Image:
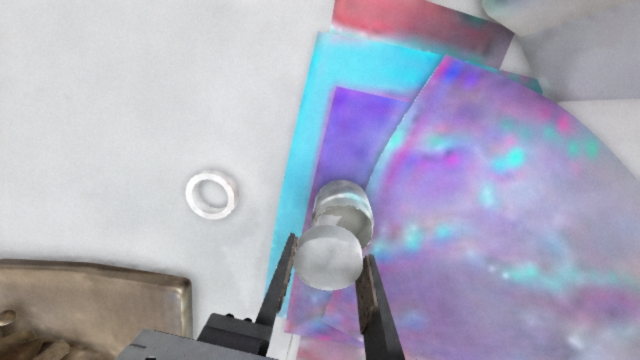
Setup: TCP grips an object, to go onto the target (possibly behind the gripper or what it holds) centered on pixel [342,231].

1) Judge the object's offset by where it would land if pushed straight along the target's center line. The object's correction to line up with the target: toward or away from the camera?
Toward

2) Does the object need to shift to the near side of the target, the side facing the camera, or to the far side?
near

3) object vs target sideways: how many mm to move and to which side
11.1 mm, right

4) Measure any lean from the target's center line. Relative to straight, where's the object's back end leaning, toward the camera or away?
It's leaning away from the camera.
